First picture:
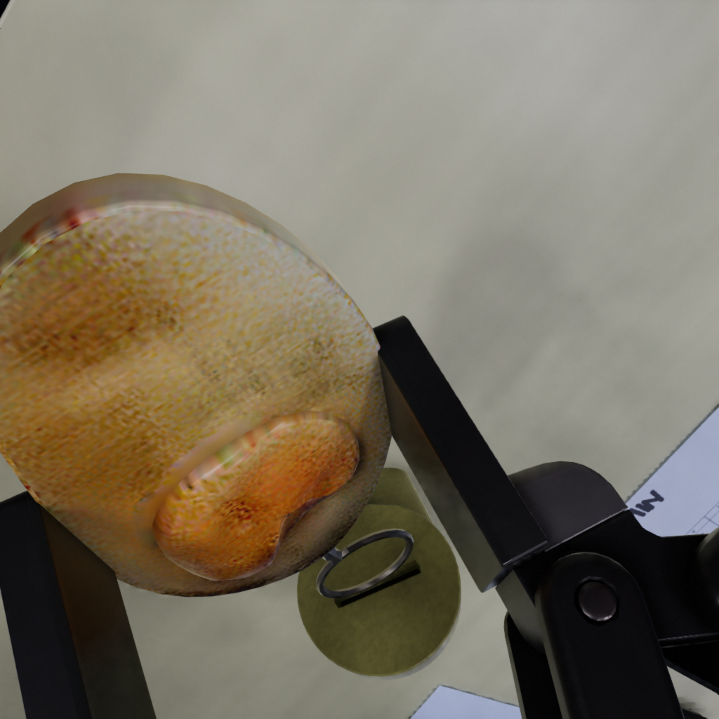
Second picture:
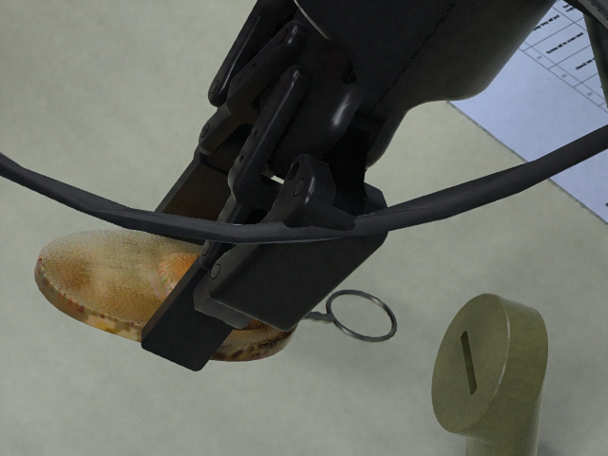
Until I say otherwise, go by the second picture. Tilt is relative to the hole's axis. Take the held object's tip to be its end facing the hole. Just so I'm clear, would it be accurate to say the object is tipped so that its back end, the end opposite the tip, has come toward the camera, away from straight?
No
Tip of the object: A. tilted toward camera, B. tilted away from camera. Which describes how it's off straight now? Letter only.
A
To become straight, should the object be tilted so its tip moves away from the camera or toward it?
It should be tilted so its tip moves away from the camera.
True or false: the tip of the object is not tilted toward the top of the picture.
False
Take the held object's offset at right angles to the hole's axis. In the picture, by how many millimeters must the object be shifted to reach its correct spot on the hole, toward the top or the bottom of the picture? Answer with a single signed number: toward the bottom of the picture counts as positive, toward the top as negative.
+5.8 mm
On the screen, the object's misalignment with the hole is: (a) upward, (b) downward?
(a) upward
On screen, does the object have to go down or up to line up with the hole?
Down
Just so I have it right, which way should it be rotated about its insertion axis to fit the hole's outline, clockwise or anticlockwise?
Clockwise
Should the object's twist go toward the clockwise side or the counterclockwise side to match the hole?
clockwise
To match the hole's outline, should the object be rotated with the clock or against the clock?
with
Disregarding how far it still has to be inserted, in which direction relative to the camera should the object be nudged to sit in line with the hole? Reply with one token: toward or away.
away
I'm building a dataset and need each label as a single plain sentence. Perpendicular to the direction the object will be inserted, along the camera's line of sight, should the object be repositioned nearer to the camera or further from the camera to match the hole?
It should be repositioned further from the camera.
